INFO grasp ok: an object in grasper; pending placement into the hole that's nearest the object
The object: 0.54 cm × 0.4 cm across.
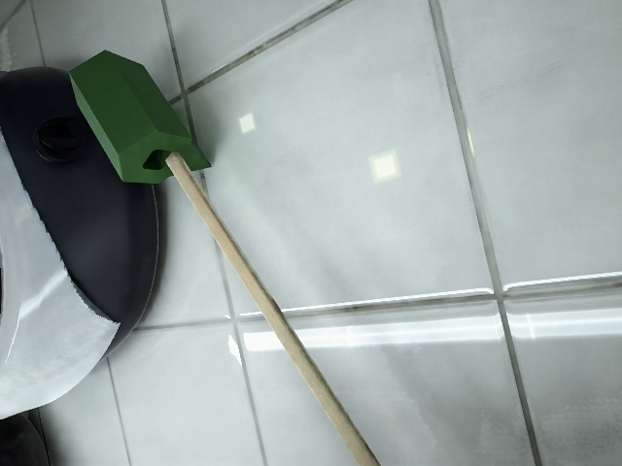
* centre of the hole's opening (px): (158, 160)
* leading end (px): (172, 157)
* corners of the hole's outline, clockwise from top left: (154, 148), (175, 151), (161, 170), (140, 168)
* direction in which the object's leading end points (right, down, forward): [-0.57, -0.79, 0.21]
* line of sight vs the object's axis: 55°
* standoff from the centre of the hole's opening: 4 mm
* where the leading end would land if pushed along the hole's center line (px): (167, 148)
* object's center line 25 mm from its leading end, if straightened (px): (205, 208)

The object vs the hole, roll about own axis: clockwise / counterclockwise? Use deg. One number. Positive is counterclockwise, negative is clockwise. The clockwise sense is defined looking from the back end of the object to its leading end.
-6

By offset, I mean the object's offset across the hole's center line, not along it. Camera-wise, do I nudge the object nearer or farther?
farther

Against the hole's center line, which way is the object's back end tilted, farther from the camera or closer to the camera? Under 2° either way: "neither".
neither

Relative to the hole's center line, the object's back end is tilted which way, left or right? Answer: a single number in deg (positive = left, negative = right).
0

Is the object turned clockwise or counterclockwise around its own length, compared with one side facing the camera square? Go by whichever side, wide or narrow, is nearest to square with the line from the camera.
counterclockwise

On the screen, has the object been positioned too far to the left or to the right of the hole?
It has been positioned too far to the right.

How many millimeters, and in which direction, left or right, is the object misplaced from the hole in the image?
5 mm, right
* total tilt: 0°
